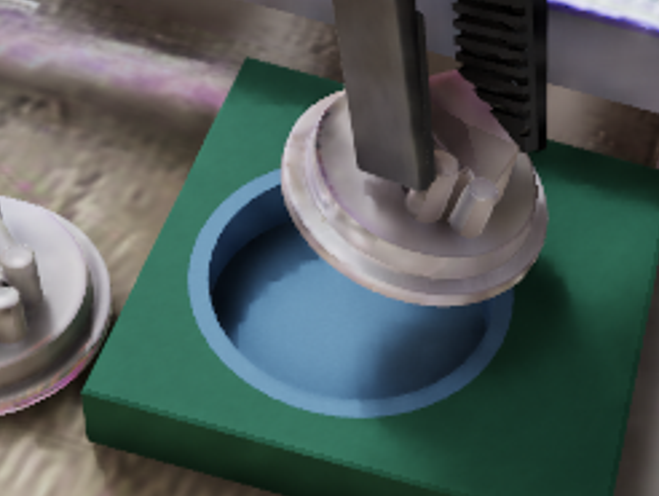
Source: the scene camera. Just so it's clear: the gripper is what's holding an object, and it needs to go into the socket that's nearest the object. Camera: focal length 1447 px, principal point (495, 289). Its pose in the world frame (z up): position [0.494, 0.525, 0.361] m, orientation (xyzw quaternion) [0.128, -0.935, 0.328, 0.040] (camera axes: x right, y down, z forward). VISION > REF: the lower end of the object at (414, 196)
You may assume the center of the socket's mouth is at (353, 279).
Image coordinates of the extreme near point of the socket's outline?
(333, 398)
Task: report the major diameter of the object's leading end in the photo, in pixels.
274
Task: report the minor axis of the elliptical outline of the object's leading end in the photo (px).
197
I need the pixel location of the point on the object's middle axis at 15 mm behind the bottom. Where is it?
(431, 157)
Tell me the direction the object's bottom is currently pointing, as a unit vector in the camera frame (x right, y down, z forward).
[-0.32, 0.59, 0.74]
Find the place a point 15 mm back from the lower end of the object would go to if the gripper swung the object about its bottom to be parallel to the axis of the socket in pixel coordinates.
(421, 155)
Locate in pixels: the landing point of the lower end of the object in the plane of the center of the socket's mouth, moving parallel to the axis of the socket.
(404, 255)
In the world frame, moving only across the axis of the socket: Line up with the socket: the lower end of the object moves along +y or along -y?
+y
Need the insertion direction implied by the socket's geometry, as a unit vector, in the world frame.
[0.00, 0.00, -1.00]
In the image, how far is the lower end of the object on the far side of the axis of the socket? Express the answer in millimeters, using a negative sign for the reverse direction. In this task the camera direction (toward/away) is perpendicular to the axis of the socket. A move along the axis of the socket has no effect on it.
10.3
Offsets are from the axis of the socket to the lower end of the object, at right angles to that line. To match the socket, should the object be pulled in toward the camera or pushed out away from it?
Pulled in
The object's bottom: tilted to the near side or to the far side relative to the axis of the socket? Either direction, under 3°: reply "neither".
neither
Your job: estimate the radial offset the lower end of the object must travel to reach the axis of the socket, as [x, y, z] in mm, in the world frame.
[10.2, 11.9, 0.0]
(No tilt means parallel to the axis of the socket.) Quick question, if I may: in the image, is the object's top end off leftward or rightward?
It is off 10° rightward.
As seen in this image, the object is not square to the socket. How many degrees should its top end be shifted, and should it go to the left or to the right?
10 degrees, to the left
